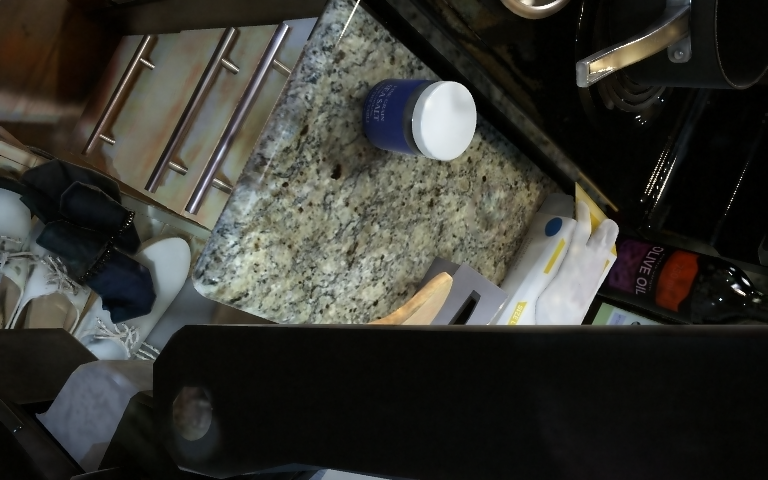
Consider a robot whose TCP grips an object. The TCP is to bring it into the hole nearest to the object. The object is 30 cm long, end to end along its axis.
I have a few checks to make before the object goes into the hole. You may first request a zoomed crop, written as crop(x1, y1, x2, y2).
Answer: crop(370, 270, 500, 400)
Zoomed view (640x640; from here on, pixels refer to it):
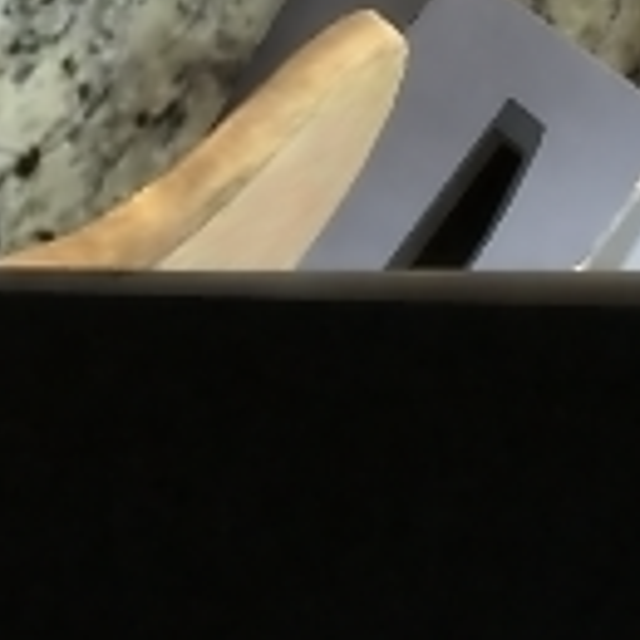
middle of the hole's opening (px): [419, 279]
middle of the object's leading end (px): [306, 221]
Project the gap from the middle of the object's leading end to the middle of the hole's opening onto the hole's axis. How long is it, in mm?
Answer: Unclear from nearly end-on: roughly 184 to 242 mm. A side view would settle it.
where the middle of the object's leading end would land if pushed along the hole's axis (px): [419, 284]
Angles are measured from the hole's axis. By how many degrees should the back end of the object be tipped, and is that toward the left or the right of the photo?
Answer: 7°, toward the right.
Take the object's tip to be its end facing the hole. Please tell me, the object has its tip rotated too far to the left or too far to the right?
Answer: Too far to the right.
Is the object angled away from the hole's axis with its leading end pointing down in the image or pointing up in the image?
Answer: up
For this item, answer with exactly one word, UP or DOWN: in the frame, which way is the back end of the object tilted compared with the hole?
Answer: DOWN
